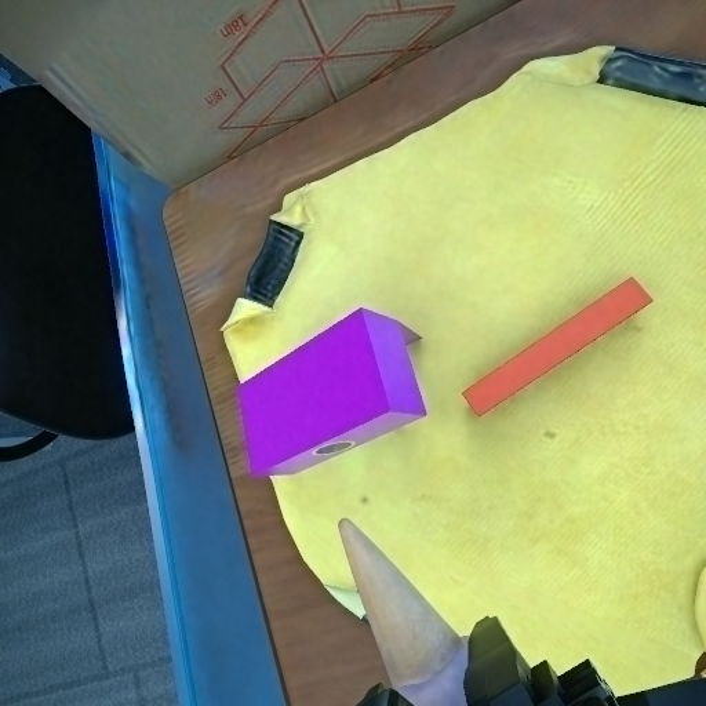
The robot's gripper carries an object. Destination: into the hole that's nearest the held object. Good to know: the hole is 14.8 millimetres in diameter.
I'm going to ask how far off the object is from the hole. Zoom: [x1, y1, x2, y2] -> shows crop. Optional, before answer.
[170, 320, 500, 650]
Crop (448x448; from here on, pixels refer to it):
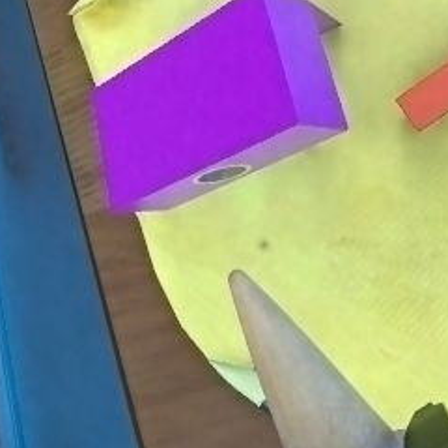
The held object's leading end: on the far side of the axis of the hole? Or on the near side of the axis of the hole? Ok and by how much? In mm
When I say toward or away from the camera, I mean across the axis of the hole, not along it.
Hard to tell from this view: probably between 7.0 mm to the near side and 4.0 mm to the far side. A closer look or another angle would help.
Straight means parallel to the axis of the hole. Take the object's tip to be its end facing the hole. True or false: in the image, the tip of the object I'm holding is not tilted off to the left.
False
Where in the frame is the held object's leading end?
(232, 270)
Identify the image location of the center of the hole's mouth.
(222, 174)
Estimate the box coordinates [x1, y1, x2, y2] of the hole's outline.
[197, 166, 246, 182]
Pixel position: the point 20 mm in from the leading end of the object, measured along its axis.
(271, 337)
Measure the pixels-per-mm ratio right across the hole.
3.4
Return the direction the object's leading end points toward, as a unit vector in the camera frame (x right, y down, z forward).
[-0.52, -0.78, 0.35]
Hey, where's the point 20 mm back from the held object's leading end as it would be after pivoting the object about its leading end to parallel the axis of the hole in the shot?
(249, 347)
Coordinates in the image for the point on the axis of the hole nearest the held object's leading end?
(243, 268)
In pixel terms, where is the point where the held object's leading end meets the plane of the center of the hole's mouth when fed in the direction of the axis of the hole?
(211, 174)
